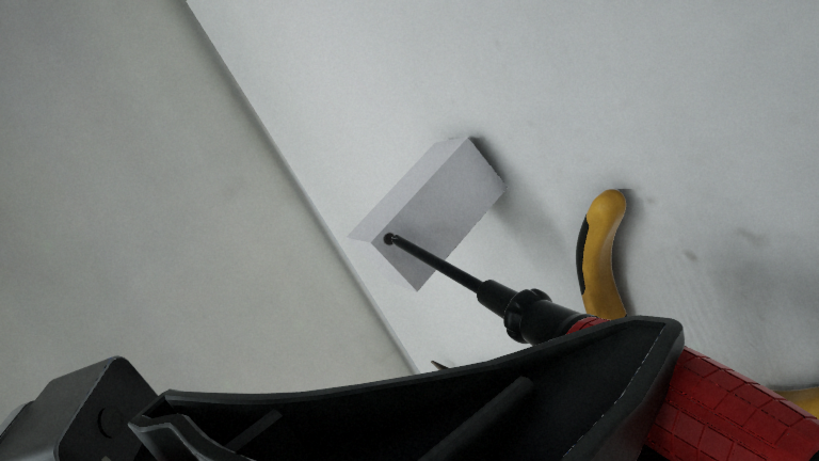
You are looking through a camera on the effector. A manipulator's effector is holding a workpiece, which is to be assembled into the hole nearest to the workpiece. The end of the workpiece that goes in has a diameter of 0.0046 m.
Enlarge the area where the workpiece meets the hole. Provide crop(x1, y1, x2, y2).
crop(340, 190, 450, 300)
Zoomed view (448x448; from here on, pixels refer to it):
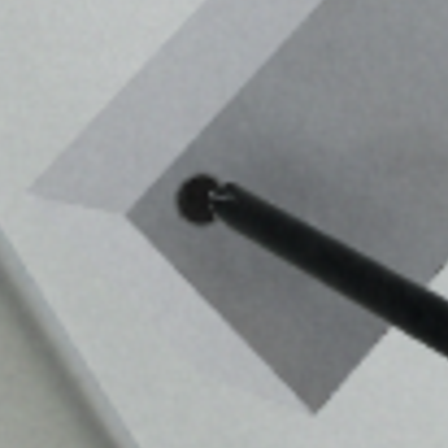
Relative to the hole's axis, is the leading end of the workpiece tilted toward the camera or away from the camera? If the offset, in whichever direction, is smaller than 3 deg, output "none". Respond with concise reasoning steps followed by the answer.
Leading end at (213, 194)
30 mm back along its center line: (351, 274)
If it were straight, that would be at (339, 217)
The difference has a component of 25.0 px away from the camera
At about 9.52 px/mm, that's 25.0 / 9.52 = 2.6 mm
Its back end leans asin(2.6 / 30) = 5° that way, so its leading end points toward the camera
Answer: Toward
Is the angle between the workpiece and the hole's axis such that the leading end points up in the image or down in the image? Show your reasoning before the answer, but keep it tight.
Leading end at (213, 194)
30 mm back along its center line: (351, 274)
If it were straight, that would be at (339, 217)
The difference has a component of 53.9 px down in the image
At about 10.68 px/mm, that's 53.9 / 10.68 = 5.0 mm
Its back end leans asin(5.0 / 30) = 10° that way, so its leading end points up in the image
Answer: Up
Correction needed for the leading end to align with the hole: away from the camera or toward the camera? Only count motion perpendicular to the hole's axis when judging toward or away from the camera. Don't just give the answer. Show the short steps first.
Leading end at (213, 194), hole at (201, 200)
Gap along the axis ≈ 10.3 mm
Pushed straight in, it lands at (177, 187)
Its miss has a component of 26.1 px toward the camera
Scale that way ≈ 8.4 px/mm
Offset = 26.1 / 8.4 = 3.1 mm
Answer: Away
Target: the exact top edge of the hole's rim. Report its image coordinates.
(205, 175)
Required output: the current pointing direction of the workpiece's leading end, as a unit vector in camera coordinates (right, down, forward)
[-0.46, -0.24, 0.86]
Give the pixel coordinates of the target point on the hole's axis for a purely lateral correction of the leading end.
(238, 207)
